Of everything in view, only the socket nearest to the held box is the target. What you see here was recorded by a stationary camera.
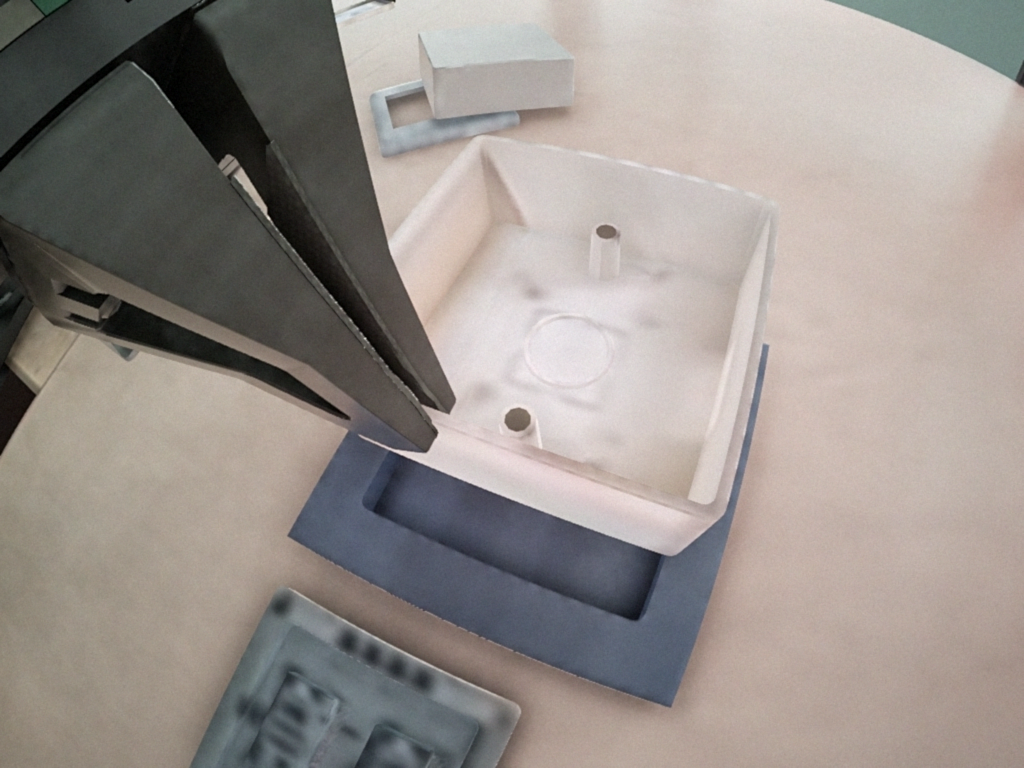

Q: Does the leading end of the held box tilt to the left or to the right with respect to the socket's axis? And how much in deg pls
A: 0.9° right
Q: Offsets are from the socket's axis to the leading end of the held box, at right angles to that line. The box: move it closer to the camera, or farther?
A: Closer
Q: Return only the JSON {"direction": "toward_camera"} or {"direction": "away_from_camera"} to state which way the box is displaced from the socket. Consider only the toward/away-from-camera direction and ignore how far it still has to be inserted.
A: {"direction": "away_from_camera"}
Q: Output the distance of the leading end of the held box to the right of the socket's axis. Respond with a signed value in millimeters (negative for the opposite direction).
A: 4.6
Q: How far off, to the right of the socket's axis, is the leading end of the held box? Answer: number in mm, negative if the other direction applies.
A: 4.6
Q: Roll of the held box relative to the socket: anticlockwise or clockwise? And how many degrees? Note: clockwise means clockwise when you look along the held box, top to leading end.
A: 0.0°
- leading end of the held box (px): (568, 353)
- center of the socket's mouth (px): (551, 433)
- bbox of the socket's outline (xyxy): [358, 291, 720, 623]
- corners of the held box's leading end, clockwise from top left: (491, 218), (747, 286), (678, 560), (353, 435)
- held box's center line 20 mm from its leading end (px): (568, 304)
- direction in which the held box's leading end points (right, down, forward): [0.09, 0.51, 0.85]
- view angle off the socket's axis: 25.9°
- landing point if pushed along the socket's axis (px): (566, 407)
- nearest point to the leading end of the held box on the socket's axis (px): (550, 382)
